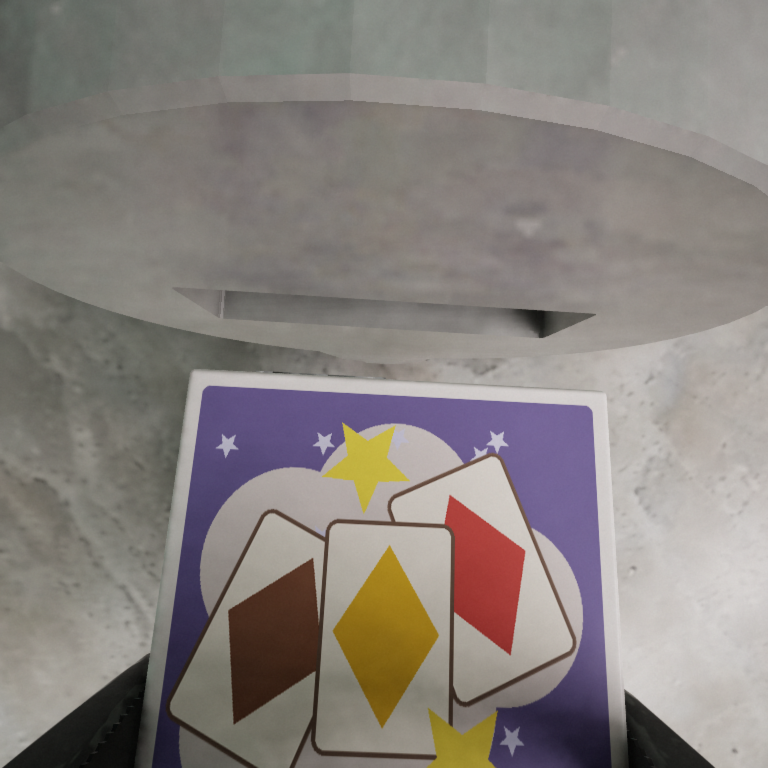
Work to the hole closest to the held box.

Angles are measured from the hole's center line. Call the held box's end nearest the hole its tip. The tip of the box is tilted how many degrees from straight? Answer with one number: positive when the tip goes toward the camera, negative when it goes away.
-8°

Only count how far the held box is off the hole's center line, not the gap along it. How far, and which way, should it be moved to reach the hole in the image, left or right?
2 mm left

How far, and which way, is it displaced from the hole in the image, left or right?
2 mm right
